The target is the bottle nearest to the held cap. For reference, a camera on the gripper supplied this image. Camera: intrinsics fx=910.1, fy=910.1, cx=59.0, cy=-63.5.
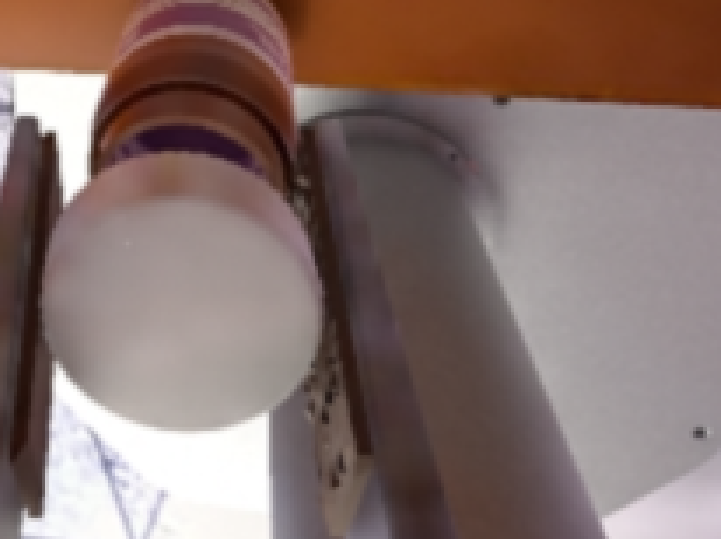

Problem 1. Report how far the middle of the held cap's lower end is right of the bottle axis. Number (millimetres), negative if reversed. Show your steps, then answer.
Leading end at [178, 270], bottle at [185, 204]
Gap along the axis ≈ 17.5 mm
Pushed straight on, it lands at [186, 203]
Its miss has a component of 1.4 px right
Scale that way ≈ 6.41 px/mm
Offset = 1.4 / 6.41 = 0.2 mm
Final answer: +0.2
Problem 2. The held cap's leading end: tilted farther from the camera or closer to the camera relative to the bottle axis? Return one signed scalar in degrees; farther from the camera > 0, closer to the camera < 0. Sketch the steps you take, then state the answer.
If it were straight, the held cap would be seen about 35° from end-on
It's seen about 34° from end-on
Its back end leans 35 - 34 = 1° closer to the camera, so its leading end points farther from the camera
Final answer: +1
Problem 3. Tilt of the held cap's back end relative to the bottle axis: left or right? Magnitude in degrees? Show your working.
Leading end at [178, 270]
10 mm back along its center line: [180, 316]
If it were straight, that would be at [172, 316]
The difference has a component of 8.2 px right
At about 7.85 px/mm, that's 8.2 / 7.85 = 1.0 mm
Its back end leans asin(1.0 / 10) = 6° that way, so its leading end points left
Final answer: right, 6 deg
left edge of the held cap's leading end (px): [47, 254]
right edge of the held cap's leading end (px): [311, 286]
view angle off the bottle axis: 32 deg
